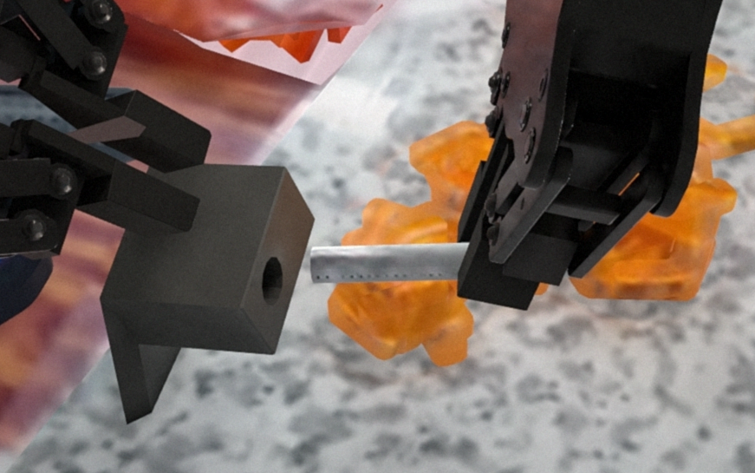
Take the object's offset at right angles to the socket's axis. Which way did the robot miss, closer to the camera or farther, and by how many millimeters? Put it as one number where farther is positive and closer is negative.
+8.9 mm
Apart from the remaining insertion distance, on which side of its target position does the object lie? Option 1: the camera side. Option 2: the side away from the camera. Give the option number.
2
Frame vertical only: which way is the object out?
Toward the top
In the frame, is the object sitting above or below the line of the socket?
Above
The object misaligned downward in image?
No
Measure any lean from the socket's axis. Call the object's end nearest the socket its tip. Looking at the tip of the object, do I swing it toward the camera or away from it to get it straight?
Away
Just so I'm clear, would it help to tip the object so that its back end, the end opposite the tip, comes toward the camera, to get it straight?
Yes
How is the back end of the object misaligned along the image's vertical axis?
Tilted up
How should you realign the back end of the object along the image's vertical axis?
Tilt it down
